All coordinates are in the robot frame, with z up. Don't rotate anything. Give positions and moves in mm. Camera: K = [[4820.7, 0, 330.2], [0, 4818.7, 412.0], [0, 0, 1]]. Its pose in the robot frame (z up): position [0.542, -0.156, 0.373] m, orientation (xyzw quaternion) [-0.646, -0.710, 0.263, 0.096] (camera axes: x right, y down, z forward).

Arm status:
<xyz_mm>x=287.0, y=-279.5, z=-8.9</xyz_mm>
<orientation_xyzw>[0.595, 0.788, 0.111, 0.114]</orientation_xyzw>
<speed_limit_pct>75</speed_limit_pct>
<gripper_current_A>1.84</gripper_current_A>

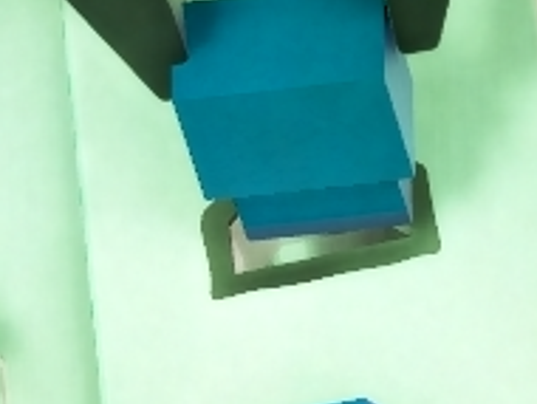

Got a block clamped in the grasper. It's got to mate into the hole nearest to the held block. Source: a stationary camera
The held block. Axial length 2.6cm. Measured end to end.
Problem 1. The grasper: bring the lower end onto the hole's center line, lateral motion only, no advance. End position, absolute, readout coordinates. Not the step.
x=287.1, y=-281.3, z=-8.9
